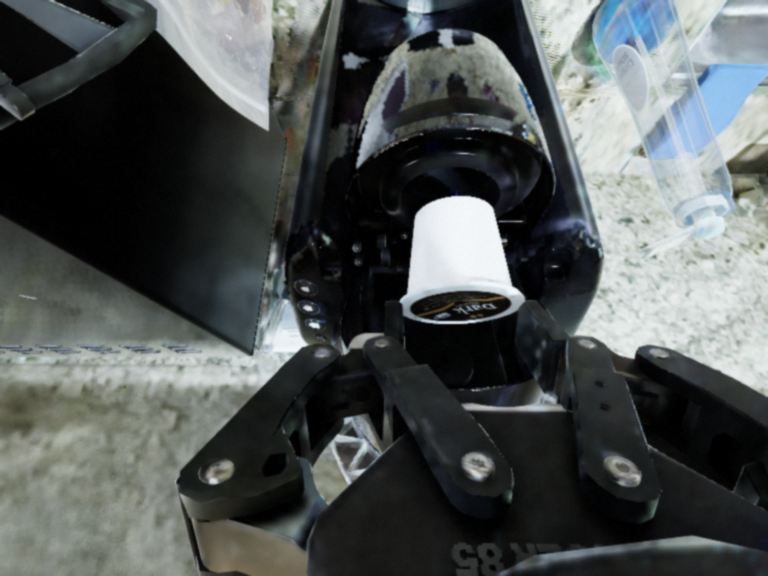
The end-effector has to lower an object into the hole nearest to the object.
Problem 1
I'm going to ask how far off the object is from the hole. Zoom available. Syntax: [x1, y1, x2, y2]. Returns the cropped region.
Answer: [300, 110, 540, 350]
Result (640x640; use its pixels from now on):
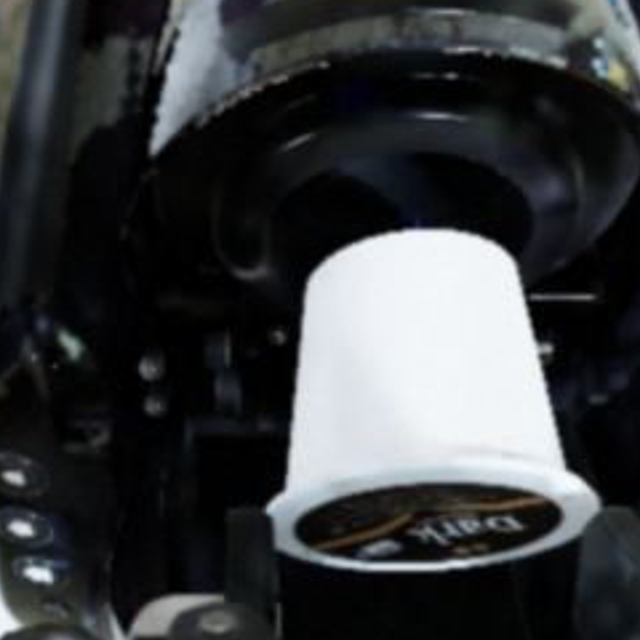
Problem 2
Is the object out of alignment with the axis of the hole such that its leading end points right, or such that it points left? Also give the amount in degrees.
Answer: 0°
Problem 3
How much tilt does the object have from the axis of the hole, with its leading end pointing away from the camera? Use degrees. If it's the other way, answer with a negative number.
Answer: -3
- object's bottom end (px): x=410, y=289
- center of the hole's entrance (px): x=394, y=242
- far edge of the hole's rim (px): x=399, y=312
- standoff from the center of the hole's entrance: 9.8 mm
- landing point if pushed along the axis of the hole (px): x=406, y=241
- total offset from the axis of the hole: 2.2 mm
